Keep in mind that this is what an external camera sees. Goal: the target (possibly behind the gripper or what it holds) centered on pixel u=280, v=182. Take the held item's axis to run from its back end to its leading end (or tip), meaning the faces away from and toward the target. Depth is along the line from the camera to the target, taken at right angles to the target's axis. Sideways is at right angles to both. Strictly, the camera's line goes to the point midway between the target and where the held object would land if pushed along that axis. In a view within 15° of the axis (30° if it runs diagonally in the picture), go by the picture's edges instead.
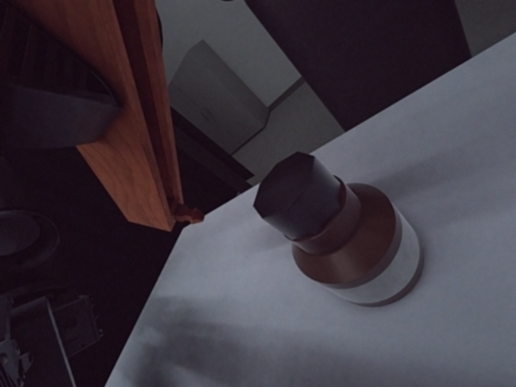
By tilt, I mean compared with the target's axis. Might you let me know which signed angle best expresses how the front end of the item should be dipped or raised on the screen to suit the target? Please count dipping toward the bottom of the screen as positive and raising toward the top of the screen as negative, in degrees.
+24°
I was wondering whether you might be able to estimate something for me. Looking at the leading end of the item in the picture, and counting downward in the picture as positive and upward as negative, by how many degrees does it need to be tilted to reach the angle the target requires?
+24°
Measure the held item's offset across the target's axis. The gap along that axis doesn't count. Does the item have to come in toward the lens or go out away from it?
out
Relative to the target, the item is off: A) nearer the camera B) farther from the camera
A
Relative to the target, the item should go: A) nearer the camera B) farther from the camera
B
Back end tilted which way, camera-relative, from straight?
Away from the camera.
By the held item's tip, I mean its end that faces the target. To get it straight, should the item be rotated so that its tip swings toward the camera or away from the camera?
Away from the camera
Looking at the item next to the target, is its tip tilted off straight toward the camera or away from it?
Its tip is tilted off toward the camera.
